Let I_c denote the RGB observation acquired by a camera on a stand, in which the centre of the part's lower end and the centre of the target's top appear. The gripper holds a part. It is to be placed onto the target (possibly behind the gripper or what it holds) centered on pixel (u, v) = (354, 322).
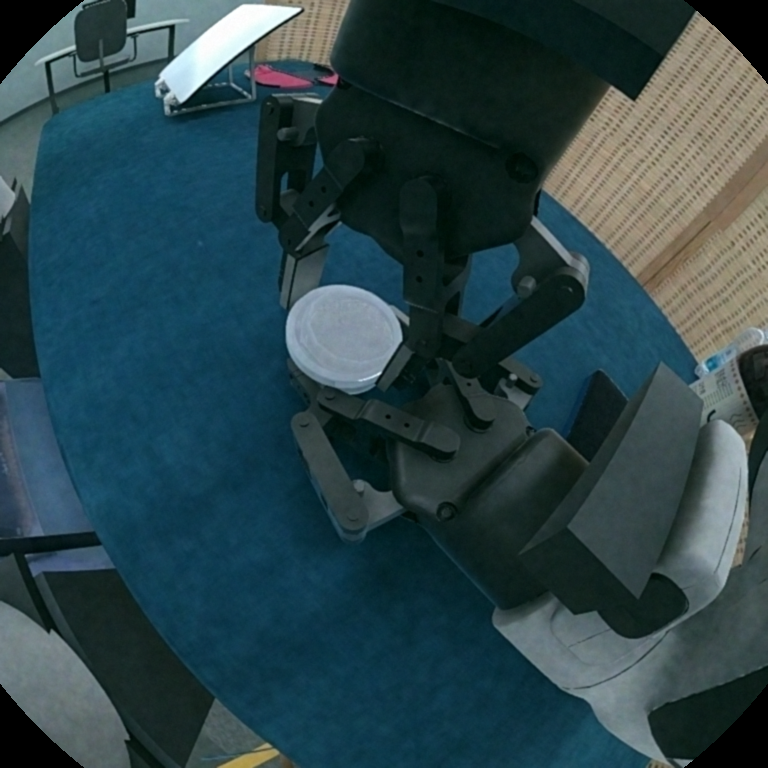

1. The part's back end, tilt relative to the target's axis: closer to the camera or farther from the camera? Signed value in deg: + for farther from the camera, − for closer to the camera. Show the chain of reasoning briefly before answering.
If it were straight, the part would be seen about 36° from end-on
It's seen about 35° from end-on
Its back end leans 36 - 35 = 1° closer to the camera, so its bottom points farther from the camera
Answer: -1

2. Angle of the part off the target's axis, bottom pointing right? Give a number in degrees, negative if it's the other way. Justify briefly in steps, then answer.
Bottom at [343, 336]
10 mm back along its center line: [346, 325]
If it were straight, that would be at [346, 325]
The difference has a component of 0.1 px left
At about 1.99 px/mm, that's 0.1 / 1.99 = 0.1 mm
Its back end leans asin(0.1 / 10) = 1° that way, so its bottom points right
Answer: 1

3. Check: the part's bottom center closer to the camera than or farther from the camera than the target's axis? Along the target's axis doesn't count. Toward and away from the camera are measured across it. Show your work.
Bottom at [343, 336], target at [354, 322]
Gap along the axis ≈ 3.8 mm
Pushed straight on, it lands at [342, 340]
Its miss has a component of 20.6 px closer to the camera
Scale that way ≈ 1.46 px/mm
Offset = 20.6 / 1.46 = 14.1 mm
Answer: Closer

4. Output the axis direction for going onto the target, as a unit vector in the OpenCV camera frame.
[-0.27, 0.44, 0.85]

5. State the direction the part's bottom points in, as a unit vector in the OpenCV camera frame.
[-0.26, 0.42, 0.87]

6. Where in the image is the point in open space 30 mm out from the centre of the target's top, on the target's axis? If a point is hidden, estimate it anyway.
[367, 286]
